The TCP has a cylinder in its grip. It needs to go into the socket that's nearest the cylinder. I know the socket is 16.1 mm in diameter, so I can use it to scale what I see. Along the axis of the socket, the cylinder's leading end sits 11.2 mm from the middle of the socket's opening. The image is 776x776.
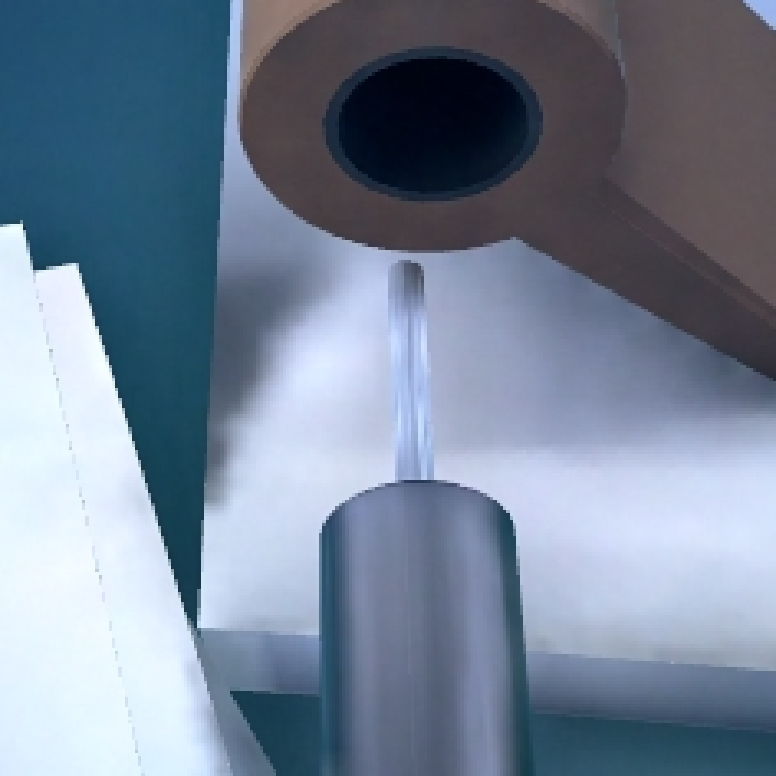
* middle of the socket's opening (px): x=432, y=127
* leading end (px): x=405, y=269
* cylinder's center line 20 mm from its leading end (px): x=414, y=463
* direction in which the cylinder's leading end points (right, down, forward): [-0.03, -0.78, 0.62]
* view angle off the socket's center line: 45.7°
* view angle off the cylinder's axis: 47.7°
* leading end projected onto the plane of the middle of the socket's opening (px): x=402, y=170
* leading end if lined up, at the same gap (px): x=437, y=227
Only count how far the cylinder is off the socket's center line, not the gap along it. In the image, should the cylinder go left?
No
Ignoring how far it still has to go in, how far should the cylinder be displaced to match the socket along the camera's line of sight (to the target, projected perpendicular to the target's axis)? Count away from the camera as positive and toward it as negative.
-5.0 mm
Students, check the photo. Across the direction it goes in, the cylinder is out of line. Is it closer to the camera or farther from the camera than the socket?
Farther
